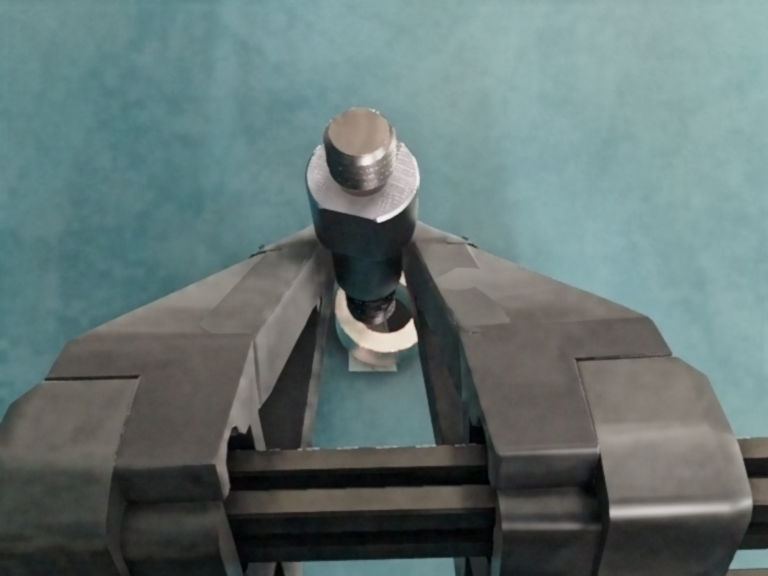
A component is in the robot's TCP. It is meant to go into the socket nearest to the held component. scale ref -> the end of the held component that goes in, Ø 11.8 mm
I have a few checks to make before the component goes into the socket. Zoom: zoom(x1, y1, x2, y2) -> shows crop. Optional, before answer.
zoom(220, 200, 430, 410)
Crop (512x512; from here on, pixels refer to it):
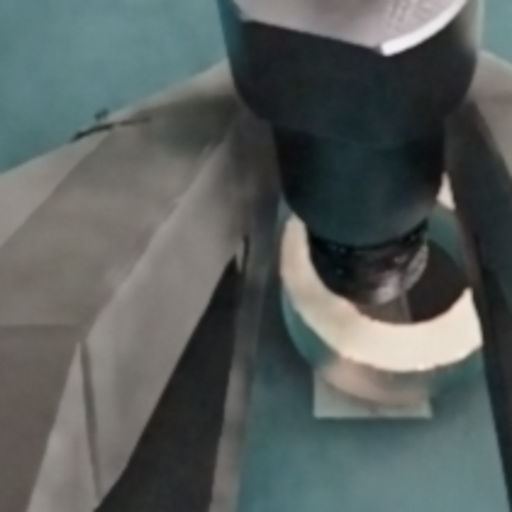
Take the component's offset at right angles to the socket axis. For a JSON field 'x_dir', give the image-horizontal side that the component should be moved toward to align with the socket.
right
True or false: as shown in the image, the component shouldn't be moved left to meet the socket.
True
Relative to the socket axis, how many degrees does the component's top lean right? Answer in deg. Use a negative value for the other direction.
-4
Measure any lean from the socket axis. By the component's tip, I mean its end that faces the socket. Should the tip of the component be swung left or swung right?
It should be swung left.
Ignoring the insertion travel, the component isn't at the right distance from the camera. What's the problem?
It's too close to the camera.
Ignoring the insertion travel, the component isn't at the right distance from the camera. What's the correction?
Move it farther from the camera.
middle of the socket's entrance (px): (401, 257)
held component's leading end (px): (369, 257)
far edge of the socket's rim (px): (409, 191)
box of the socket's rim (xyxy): [328, 191, 474, 325]
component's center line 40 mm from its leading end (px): (354, 48)
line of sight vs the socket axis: 25°
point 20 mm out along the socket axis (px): (414, 170)
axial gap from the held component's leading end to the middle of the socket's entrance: 7.8 mm
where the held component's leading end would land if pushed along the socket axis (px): (365, 288)
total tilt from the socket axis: 4°
